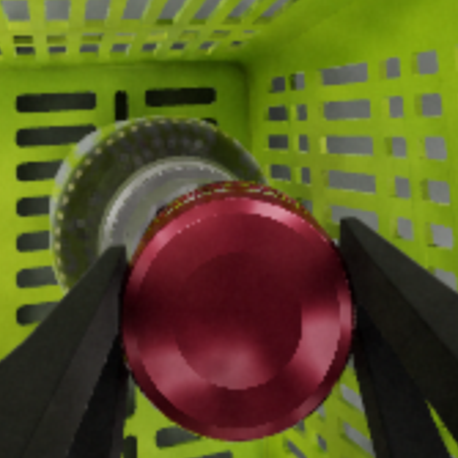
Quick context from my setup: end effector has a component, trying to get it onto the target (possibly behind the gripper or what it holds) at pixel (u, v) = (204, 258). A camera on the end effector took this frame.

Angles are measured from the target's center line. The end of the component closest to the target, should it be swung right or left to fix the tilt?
It should be swung left.
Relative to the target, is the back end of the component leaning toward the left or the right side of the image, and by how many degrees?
Toward the left side, 15 degrees
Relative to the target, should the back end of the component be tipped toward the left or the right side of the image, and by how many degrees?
Toward the right side, 15 degrees
